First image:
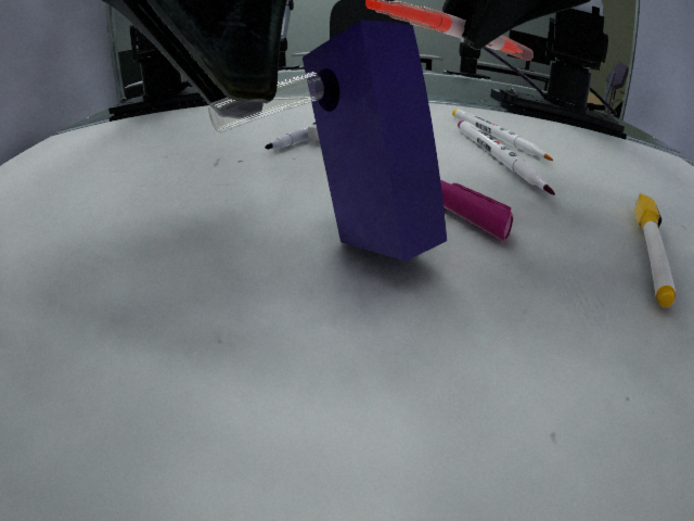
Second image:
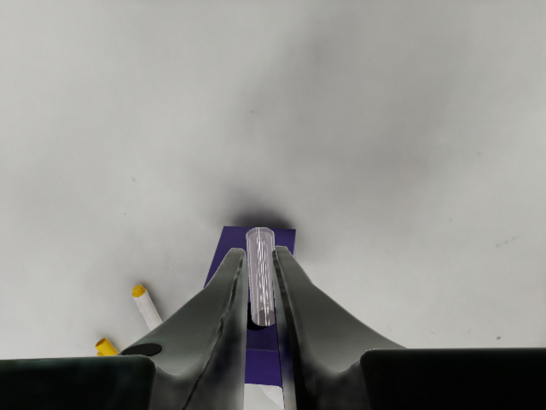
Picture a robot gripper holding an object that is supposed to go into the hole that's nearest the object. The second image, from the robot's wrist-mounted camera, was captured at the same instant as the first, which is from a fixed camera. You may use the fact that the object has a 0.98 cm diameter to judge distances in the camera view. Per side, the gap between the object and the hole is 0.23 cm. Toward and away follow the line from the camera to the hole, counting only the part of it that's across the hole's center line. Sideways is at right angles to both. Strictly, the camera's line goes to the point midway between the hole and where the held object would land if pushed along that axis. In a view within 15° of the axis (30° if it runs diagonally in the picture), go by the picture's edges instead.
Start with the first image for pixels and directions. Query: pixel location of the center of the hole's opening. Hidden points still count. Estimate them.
(326, 89)

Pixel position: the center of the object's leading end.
(314, 86)

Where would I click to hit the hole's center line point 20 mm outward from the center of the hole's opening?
(268, 98)

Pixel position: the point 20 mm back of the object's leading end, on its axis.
(260, 102)

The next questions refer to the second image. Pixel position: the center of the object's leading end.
(265, 317)

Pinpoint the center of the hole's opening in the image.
(256, 315)

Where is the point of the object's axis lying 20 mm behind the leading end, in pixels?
(262, 271)

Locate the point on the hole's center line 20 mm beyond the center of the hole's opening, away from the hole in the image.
(253, 274)

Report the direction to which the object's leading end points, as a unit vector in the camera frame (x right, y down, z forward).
[0.04, 0.90, 0.43]

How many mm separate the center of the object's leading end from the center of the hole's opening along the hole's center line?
2 mm

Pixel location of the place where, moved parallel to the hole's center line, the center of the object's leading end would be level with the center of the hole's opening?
(265, 320)

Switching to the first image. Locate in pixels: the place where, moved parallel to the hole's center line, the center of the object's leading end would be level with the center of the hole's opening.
(319, 85)

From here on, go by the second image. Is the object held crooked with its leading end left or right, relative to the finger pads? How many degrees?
1° right

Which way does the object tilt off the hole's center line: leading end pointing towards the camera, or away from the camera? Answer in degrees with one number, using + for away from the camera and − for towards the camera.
-8

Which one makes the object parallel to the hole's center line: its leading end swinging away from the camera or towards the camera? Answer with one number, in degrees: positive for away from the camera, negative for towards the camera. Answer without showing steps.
8

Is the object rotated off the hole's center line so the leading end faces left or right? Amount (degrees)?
1° right

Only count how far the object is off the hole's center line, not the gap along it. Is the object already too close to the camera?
Yes

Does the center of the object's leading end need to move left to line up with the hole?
yes

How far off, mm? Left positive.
-3 mm

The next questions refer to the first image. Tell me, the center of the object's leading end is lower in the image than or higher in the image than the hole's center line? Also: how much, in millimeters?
2 mm higher

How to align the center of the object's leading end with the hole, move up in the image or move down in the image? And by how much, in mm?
2 mm down
